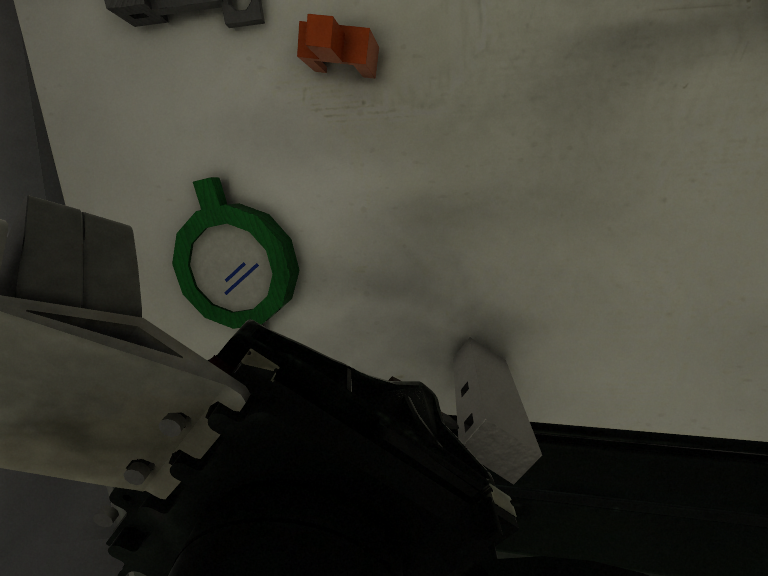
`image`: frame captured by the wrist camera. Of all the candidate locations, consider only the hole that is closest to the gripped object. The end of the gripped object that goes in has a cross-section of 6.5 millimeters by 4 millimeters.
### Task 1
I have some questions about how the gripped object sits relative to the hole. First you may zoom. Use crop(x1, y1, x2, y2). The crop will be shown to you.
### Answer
crop(420, 390, 520, 490)
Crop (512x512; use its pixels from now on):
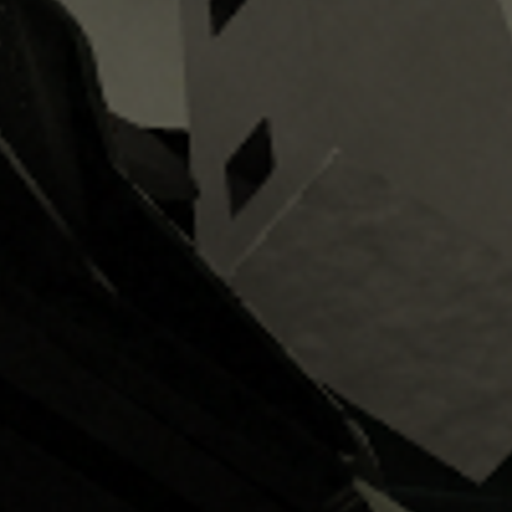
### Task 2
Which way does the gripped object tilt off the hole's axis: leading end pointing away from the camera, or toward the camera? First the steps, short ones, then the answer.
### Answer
If it were straight, the gripped object would be seen about 69° from end-on
It's seen about 47° from end-on
Its rear end leans 69 - 47 = 22° toward the camera, so its leading end points away from the camera
Answer: away
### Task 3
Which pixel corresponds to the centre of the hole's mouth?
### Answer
[249, 166]
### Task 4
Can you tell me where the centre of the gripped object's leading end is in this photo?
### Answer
[193, 186]
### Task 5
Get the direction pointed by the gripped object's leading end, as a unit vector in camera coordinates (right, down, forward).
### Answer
[0.77, 0.49, 0.40]
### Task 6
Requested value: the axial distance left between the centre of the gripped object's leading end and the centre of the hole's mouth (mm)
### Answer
5.1 mm
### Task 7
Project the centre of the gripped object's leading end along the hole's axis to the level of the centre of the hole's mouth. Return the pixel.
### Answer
[230, 209]
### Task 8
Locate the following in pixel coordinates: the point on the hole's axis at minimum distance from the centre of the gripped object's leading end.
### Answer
[212, 143]
